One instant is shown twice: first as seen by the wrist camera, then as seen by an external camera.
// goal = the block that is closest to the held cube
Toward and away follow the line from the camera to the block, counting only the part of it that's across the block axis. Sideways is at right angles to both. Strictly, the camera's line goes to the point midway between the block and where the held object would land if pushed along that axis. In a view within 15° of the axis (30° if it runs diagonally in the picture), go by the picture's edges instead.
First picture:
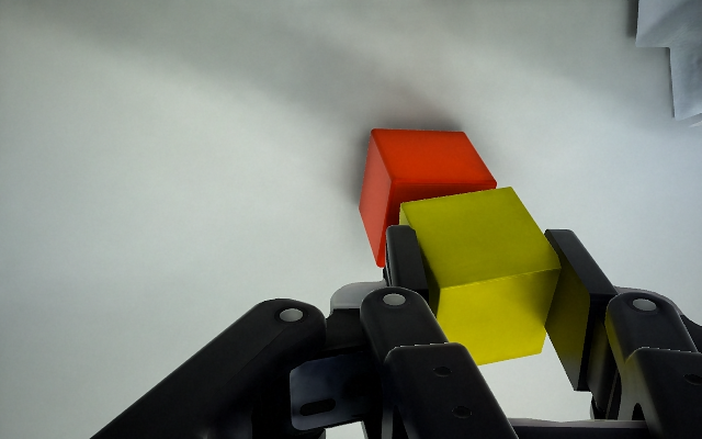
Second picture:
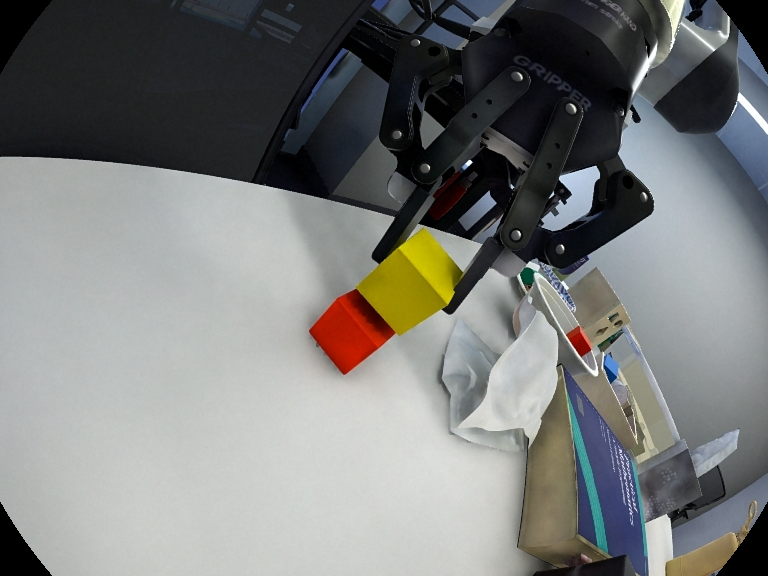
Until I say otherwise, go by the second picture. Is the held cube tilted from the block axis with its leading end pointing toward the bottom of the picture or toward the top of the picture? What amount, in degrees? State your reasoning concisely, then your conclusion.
Leading end at [391, 296]
20 mm back along its center line: [419, 274]
If it were straight, that would be at [419, 271]
The difference has a component of 2.7 px toward the bottom of the picture
At about 2.27 px/mm, that's 2.7 / 2.27 = 1.2 mm
Its back end leans asin(1.2 / 20) = 3° that way, so its leading end points toward the top of the picture
Final answer: up, 3 degrees

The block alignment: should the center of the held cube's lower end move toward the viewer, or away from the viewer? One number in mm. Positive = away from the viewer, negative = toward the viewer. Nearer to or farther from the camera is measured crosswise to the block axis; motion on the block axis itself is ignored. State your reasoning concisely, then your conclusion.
The second picture: leading end at [391, 296], block at [374, 311]
The first picture: leading end at [450, 238], block at [436, 227]
Let g be the gap along the axis, d the offset away from the second picture's camera, and s the offset downward in the second picture
s ≈ 0.3 mm
In the second picture it looks 10.8 mm out along the axis: 0.8 g + 0.6 d = 10.8
In the first picture it looks 4.3 mm out along the axis: 0.64 g - 0.69 d + 0.35 s = 4.3
Solving: g = 10.7 mm, d = 3.8 mm
Final answer: -3.8

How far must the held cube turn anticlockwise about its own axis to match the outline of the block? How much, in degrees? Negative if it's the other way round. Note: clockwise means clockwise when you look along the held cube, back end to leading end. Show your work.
Across its leading end, its midline runs from [370, 273] to [411, 319]
Matched to the block, that would run from [373, 272] to [409, 321]
So it's rolled about 8° anticlockwise
Final answer: -8

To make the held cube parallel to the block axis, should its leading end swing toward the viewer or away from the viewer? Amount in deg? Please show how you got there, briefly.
If it were straight, the held cube would be seen about 58° from end-on
It's seen about 52° from end-on
Its back end leans 58 - 52 = 6° toward the viewer, so its leading end points away from the viewer
Final answer: toward, 6 degrees
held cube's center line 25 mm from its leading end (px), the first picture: [486, 308]
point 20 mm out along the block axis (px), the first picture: [458, 272]
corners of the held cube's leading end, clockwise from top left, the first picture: [399, 202], [511, 185], [495, 271], [394, 288]
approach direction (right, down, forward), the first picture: [-0.18, -0.57, 0.80]
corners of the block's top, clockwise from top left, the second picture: [337, 297], [370, 280], [406, 324], [378, 348]
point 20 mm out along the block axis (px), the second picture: [400, 287]
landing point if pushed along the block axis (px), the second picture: [377, 309]
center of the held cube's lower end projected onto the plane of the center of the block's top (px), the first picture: [439, 215]

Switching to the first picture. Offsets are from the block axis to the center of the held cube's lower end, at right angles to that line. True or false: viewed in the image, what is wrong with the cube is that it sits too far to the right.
True

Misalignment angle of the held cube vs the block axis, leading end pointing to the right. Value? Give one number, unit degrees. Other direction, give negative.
-1
